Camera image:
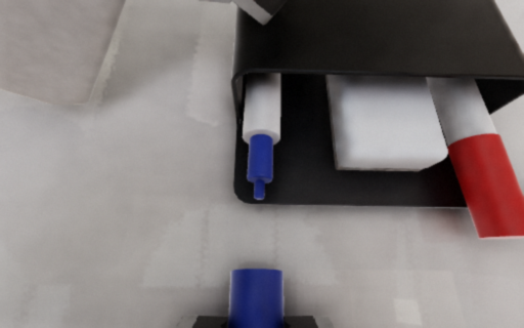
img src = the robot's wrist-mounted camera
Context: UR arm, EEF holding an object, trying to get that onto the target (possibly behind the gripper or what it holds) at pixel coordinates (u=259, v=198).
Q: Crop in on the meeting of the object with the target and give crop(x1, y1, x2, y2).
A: crop(150, 108, 370, 328)
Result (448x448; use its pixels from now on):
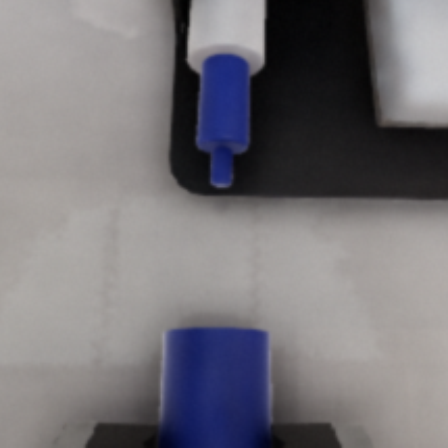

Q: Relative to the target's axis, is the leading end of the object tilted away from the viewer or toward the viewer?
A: away

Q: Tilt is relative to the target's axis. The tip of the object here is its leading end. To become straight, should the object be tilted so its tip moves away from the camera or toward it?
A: It should be tilted so its tip moves toward the camera.

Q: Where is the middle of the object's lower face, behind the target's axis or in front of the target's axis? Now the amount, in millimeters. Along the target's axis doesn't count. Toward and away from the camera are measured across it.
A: in front, 2.0 mm

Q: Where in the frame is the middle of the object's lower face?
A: (217, 333)

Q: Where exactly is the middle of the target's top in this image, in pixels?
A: (221, 185)

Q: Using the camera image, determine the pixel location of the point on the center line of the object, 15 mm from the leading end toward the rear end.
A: (215, 435)

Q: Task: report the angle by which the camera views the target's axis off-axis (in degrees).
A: 77°

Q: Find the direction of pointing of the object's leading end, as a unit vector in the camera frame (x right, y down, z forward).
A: [0.01, -0.86, 0.50]

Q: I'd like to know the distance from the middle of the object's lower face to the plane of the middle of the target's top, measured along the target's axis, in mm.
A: 27.1 mm

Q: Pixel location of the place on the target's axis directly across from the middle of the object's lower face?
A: (217, 332)

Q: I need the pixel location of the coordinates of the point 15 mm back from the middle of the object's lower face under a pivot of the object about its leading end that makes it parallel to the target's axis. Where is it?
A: (214, 432)

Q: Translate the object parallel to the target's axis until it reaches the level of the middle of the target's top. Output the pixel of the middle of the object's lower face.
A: (220, 183)
